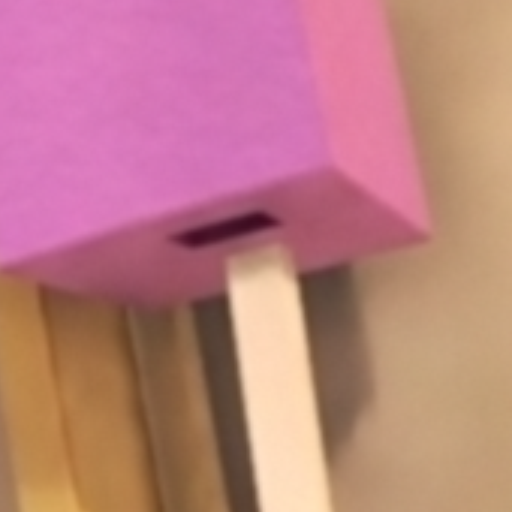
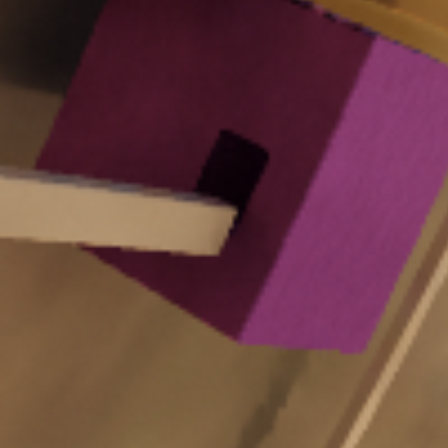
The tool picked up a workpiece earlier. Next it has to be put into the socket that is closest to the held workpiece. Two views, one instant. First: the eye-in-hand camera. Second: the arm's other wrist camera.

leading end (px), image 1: (257, 253)
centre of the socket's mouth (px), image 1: (224, 230)
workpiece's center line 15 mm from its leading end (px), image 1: (285, 399)
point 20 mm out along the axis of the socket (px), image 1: (258, 420)
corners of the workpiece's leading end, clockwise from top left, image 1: (223, 258), (279, 240), (292, 249), (237, 266)
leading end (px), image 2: (216, 226)
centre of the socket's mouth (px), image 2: (227, 182)
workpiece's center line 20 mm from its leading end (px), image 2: (133, 223)
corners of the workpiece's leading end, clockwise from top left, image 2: (215, 196), (238, 208), (217, 257), (194, 245)
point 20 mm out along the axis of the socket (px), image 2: (136, 162)
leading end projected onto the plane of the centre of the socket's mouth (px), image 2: (234, 230)
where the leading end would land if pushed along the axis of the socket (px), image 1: (250, 213)

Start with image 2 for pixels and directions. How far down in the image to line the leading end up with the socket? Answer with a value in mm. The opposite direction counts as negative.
-5

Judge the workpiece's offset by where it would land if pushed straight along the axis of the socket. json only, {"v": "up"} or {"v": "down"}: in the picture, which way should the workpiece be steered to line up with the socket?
{"v": "up"}

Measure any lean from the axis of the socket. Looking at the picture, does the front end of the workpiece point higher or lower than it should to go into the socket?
higher

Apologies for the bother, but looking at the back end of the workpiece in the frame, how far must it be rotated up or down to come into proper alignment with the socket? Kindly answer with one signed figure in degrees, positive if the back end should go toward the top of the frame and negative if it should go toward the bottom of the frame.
+3°

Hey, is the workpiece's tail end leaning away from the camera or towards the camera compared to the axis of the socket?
towards

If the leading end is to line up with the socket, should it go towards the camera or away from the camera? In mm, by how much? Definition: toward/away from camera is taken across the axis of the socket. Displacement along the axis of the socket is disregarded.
2 mm away

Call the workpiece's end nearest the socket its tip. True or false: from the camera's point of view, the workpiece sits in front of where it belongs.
True

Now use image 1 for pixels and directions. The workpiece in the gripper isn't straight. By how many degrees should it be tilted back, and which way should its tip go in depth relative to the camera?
5°, tip toward the camera

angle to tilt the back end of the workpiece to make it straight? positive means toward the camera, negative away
-5°
